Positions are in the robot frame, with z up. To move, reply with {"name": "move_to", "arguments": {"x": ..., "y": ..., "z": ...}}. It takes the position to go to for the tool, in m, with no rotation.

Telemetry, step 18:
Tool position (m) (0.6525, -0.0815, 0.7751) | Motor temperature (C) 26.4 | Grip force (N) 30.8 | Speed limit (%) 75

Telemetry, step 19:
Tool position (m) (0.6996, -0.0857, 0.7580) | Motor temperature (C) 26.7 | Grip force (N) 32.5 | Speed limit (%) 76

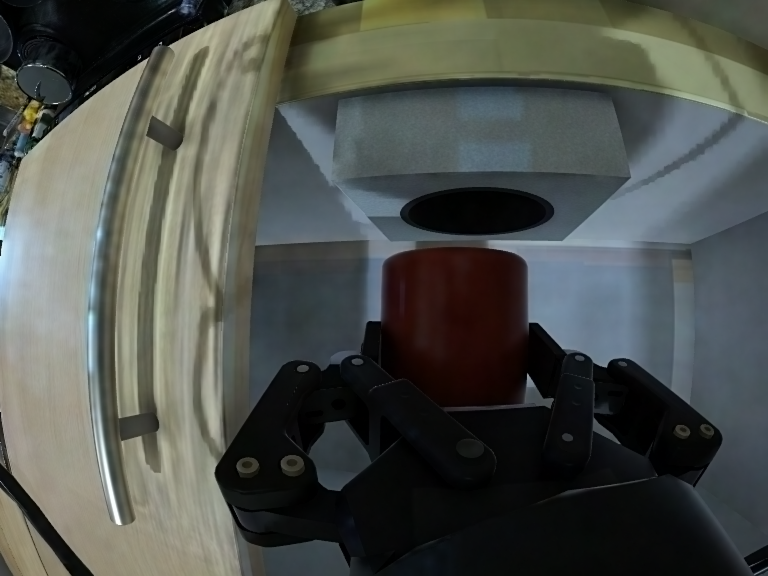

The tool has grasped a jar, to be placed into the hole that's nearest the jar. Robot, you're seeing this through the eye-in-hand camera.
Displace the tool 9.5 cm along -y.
{"name": "move_to", "arguments": {"x": 0.6996, "y": -0.1807, "z": 0.7580}}
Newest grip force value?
32.5 N
